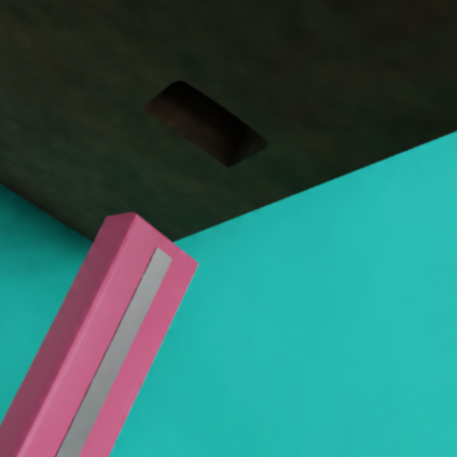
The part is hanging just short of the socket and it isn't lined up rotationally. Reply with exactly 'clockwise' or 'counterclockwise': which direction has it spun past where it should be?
clockwise
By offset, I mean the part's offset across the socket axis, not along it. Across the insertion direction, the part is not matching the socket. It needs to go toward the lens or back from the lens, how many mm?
Back from the lens, 5.3 mm.
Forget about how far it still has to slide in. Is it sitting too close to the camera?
Yes
